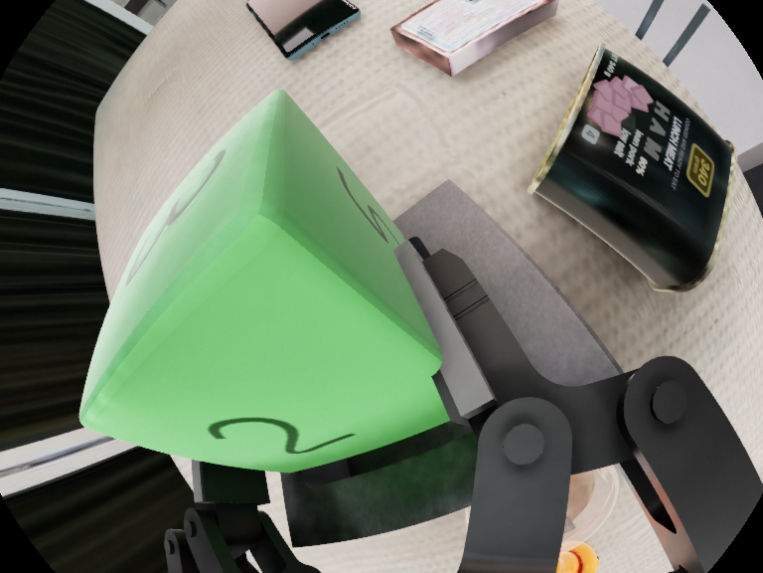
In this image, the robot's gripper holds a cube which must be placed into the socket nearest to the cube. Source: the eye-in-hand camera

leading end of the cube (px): (345, 349)
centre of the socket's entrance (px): (363, 357)
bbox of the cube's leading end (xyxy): [271, 226, 491, 483]
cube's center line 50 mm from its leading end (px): (222, 273)
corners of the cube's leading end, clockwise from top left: (271, 317), (398, 226), (491, 400), (290, 483)
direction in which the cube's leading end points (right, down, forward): [0.51, 0.48, 0.71]
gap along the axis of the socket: 5 mm
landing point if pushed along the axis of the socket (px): (355, 354)
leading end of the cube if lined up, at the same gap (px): (354, 352)
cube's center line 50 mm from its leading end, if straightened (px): (217, 272)
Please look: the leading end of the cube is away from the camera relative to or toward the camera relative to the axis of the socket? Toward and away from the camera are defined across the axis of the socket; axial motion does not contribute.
away
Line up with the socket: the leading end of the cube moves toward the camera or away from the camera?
toward
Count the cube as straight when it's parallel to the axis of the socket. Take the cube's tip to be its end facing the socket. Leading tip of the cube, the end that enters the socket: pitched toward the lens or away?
Away
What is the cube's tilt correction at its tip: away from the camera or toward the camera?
The tip needs 5° toward the camera.
